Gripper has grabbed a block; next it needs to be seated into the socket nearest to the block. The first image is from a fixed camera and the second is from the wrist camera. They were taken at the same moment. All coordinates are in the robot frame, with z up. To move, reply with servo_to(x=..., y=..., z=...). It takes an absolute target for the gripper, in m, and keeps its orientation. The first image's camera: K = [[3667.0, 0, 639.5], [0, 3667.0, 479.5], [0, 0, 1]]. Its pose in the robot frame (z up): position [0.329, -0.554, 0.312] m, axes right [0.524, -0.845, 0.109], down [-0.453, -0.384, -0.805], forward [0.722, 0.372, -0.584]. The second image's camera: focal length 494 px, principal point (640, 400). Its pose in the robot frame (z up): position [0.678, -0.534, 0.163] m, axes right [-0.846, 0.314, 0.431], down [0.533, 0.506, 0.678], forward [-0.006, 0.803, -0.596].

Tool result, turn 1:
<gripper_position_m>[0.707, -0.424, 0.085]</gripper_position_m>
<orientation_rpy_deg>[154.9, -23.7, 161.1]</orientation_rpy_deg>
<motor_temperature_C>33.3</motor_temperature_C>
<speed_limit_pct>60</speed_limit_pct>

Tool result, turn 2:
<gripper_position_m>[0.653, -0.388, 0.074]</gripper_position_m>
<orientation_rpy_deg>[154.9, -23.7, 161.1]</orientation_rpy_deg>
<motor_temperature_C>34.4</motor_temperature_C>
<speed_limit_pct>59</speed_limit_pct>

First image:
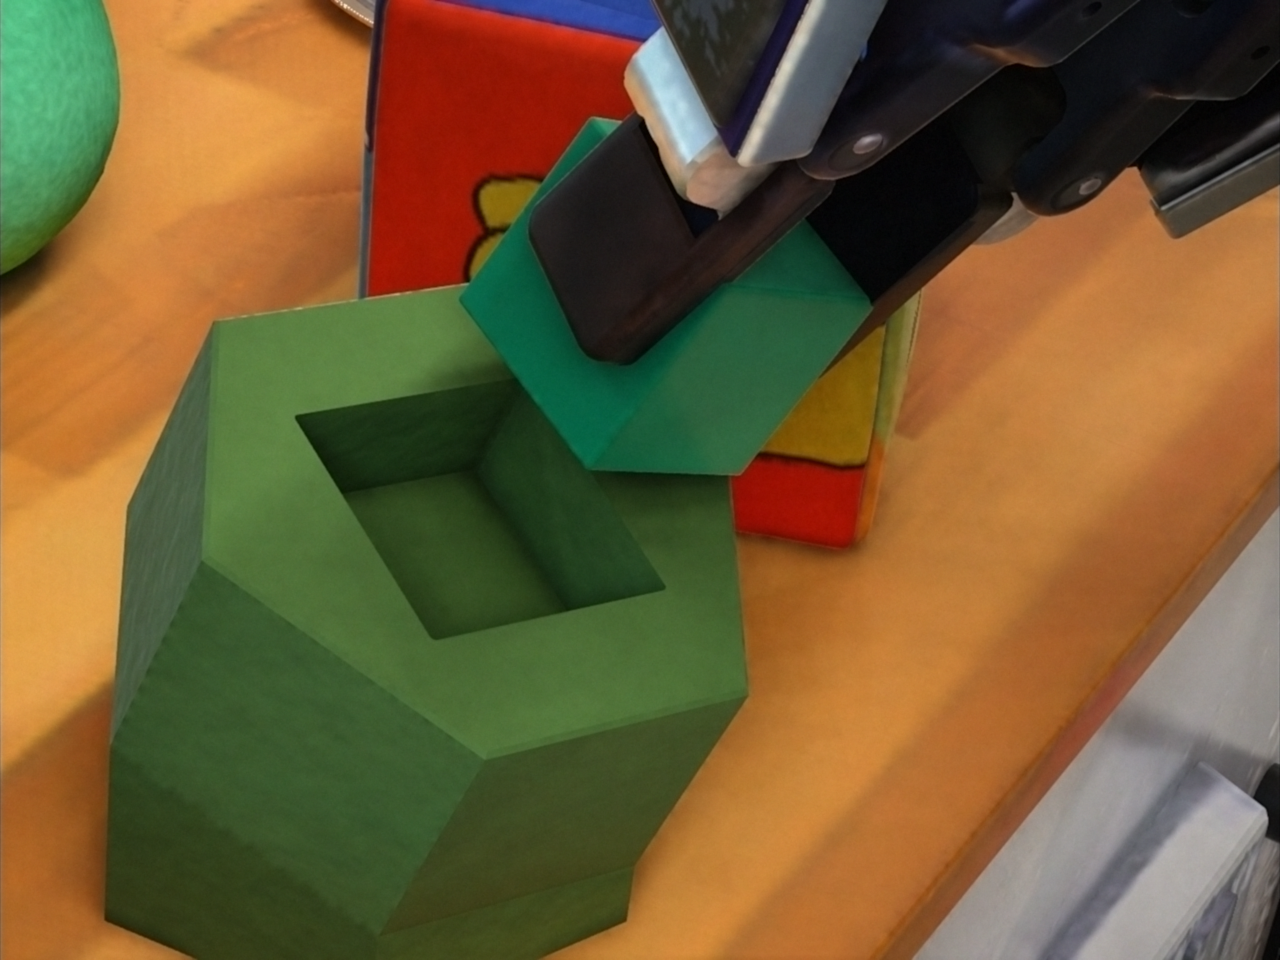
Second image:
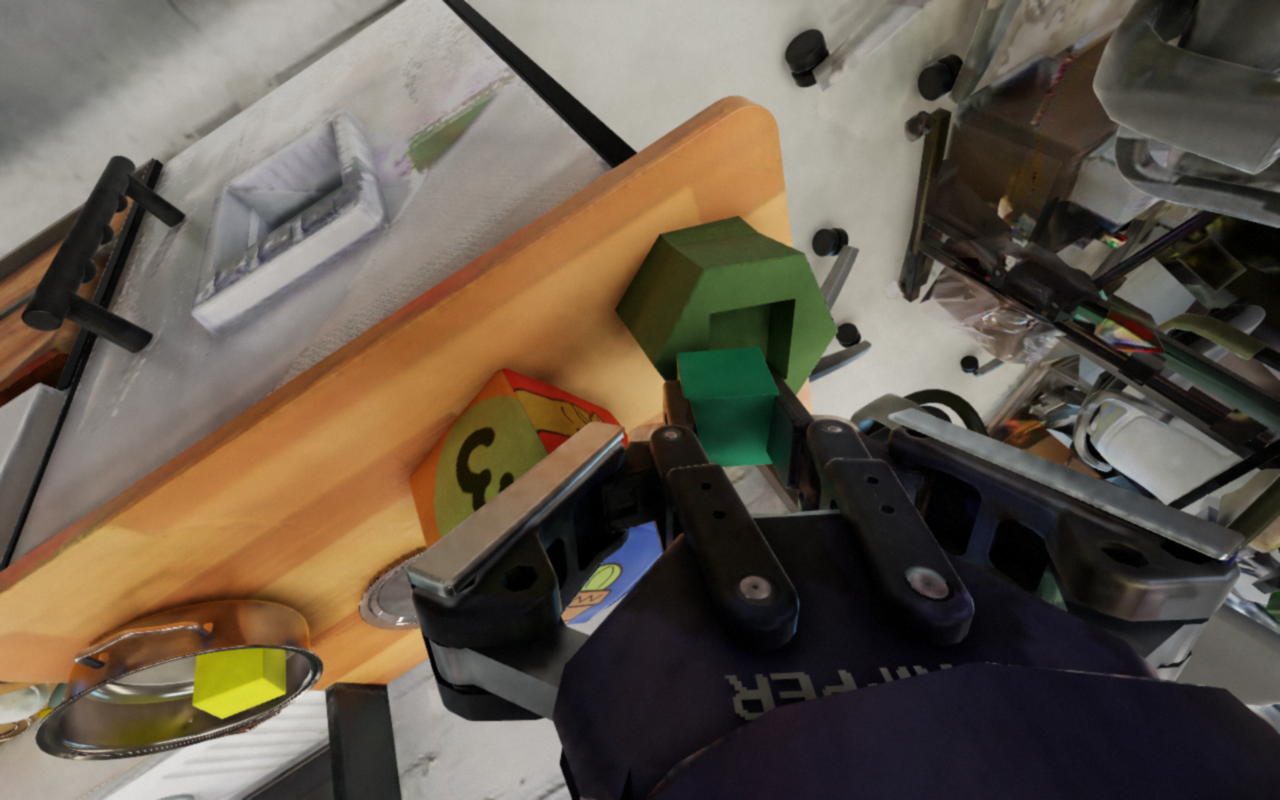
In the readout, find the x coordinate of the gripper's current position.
0.653
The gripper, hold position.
servo_to(x=0.653, y=-0.388, z=0.074)
